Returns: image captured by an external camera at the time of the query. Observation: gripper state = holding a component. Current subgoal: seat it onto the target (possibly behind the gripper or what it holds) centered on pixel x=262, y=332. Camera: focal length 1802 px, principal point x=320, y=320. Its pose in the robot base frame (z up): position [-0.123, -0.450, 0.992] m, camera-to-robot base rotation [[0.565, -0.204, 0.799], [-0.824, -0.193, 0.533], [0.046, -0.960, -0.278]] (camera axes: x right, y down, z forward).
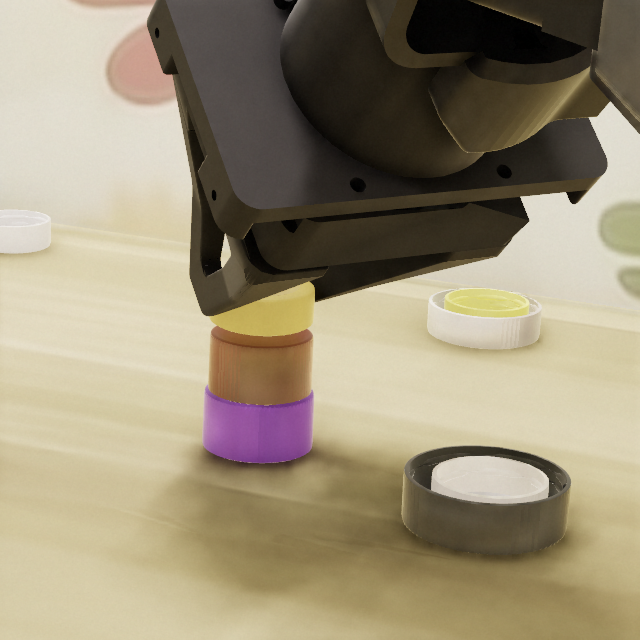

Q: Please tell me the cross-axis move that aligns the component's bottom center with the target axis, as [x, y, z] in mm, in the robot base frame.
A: [0.9, 0.2, 0.0]
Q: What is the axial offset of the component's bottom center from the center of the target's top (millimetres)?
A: 4.3 mm
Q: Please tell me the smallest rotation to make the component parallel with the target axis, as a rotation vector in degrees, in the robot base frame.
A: [-3, 3, 0]
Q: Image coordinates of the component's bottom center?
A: x=261, y=318
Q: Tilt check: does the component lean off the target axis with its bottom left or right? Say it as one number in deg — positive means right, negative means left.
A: -1
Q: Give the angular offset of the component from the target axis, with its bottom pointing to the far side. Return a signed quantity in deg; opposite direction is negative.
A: 4
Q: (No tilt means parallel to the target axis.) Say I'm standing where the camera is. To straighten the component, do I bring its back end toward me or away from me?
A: Away
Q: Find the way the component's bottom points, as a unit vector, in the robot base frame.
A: [0.04, 0.04, -1.00]
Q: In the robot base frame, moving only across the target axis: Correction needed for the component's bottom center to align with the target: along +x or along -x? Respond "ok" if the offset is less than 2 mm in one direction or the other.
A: ok
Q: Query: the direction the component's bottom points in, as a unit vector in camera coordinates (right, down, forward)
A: [-0.06, 0.94, 0.34]
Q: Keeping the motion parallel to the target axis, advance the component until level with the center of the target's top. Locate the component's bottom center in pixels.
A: x=260, y=332
